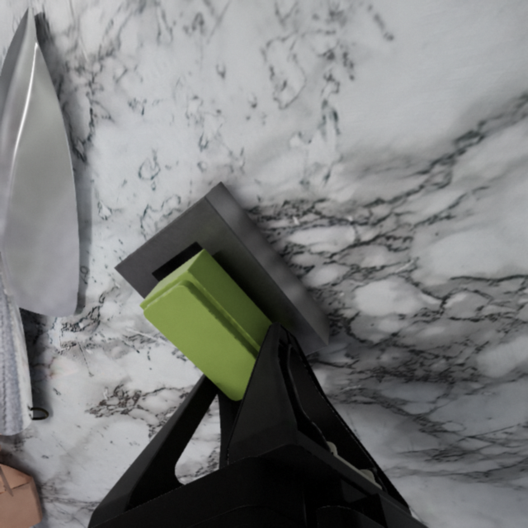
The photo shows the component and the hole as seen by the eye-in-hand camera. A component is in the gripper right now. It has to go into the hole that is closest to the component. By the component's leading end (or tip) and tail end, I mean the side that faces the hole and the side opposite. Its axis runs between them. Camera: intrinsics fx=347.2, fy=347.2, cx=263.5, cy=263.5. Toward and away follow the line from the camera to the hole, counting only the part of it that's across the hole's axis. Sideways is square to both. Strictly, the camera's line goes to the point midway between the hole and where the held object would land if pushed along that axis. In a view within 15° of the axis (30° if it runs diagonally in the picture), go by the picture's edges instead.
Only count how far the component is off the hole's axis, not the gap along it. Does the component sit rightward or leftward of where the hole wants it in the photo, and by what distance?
Rightward, 6.4 mm
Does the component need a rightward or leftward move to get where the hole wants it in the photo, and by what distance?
Leftward, 6.4 mm
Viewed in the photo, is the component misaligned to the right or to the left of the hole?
Right
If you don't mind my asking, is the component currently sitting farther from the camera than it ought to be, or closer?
closer
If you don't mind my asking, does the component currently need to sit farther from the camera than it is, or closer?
farther
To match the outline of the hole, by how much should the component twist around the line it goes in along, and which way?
Clockwise, 2°.
